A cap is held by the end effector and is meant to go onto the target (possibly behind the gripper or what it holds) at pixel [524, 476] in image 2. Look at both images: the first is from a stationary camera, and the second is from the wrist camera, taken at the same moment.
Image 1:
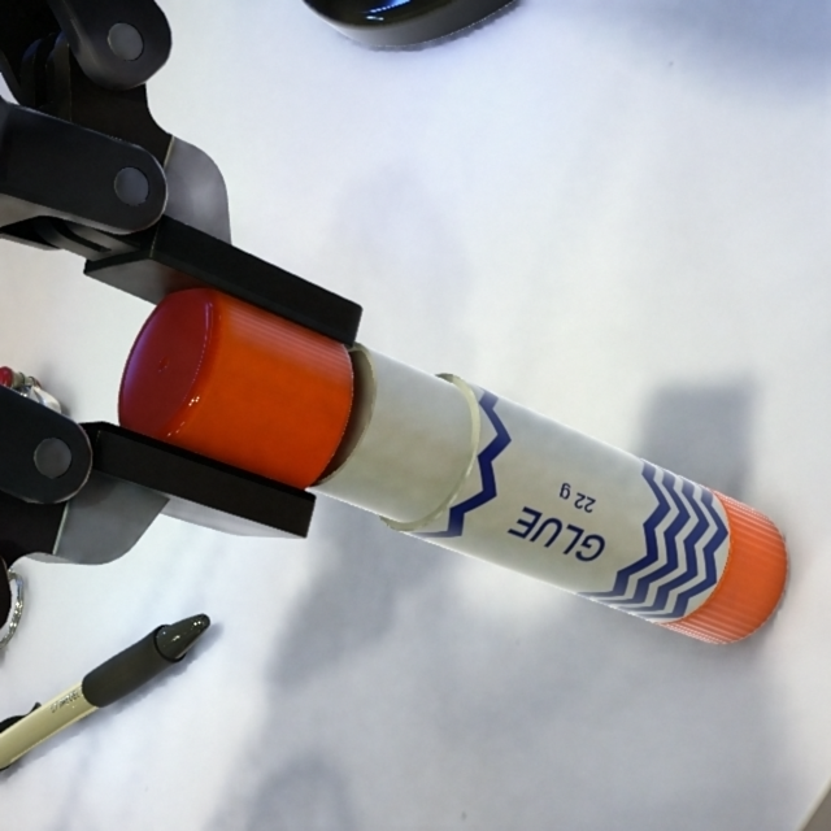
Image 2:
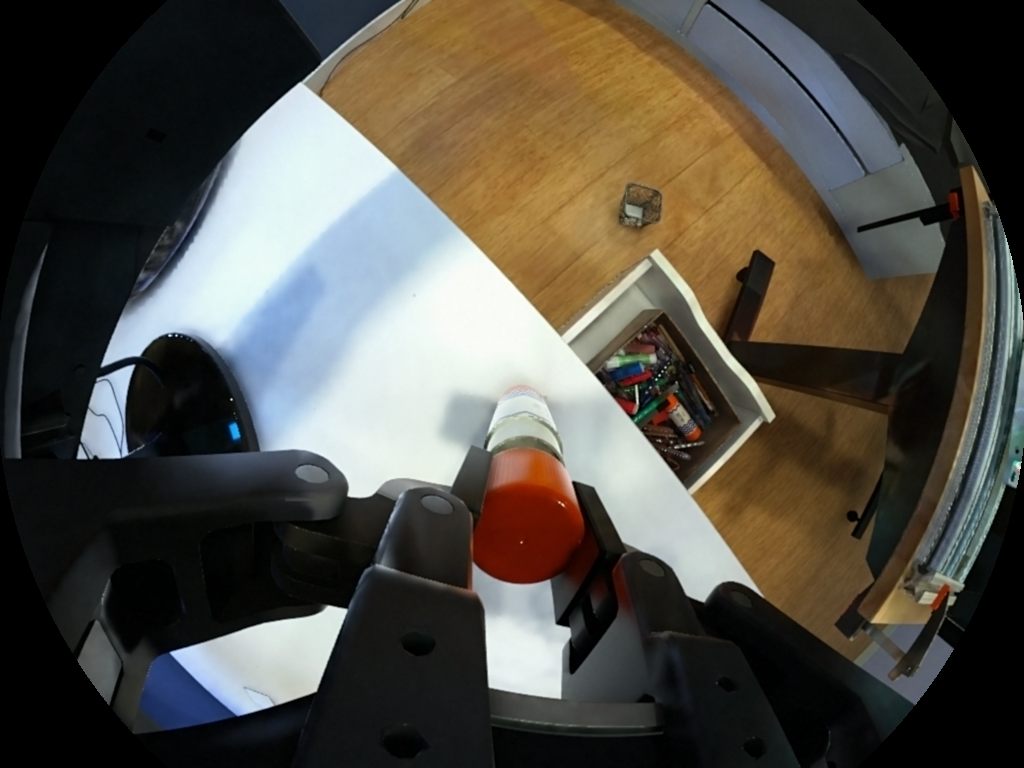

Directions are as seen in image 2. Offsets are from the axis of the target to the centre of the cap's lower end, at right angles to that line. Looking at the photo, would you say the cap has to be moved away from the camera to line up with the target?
No
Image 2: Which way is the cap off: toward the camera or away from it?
Away from the camera, 4.4 mm.
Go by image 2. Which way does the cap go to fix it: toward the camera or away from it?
Toward the camera, 4.4 mm.
